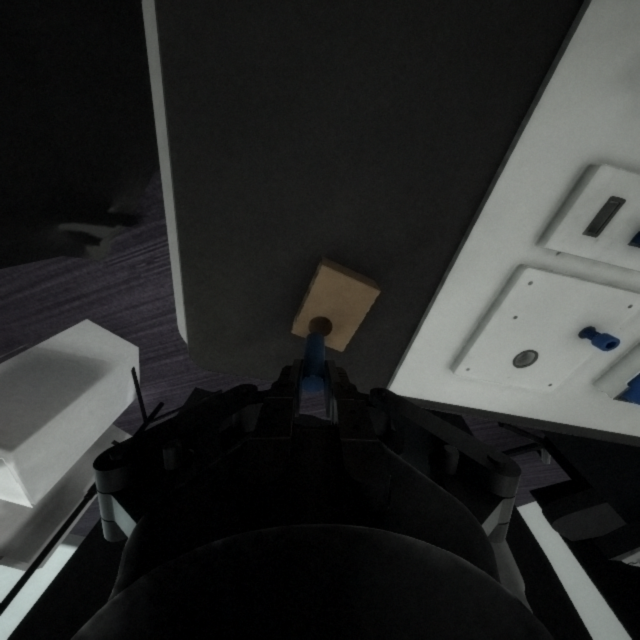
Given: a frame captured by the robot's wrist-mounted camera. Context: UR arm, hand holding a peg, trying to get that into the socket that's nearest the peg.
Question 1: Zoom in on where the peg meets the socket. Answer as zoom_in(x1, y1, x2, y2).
zoom_in(270, 300, 370, 400)
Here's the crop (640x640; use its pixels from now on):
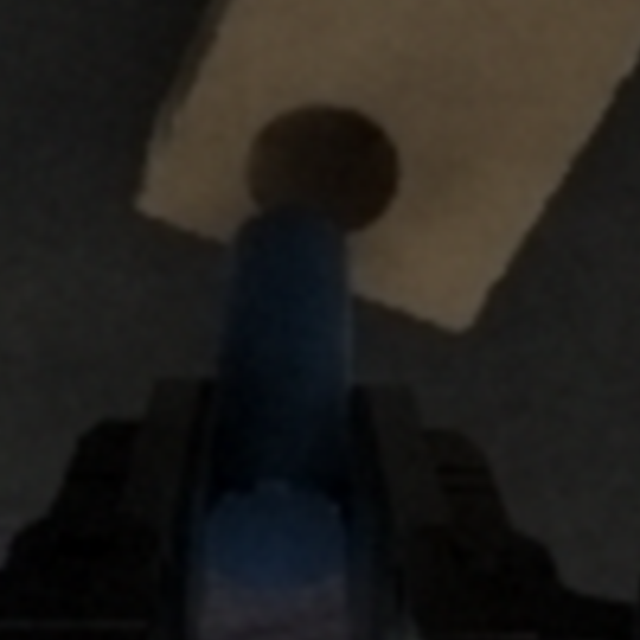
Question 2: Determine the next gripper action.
Move the peg 3.8 mm right and 12.3 mm toward the camera. Then push it straight in.
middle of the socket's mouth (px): [322, 173]
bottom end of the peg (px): [289, 254]
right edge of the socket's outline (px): [400, 177]
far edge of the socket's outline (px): [318, 238]
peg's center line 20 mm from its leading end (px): [284, 352]
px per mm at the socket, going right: 7.7
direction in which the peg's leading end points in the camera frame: [0.01, -0.52, 0.86]
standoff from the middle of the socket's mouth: 0.9 mm
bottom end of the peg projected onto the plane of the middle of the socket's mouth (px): [289, 250]
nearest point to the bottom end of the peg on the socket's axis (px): [322, 176]
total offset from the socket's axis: 12.8 mm
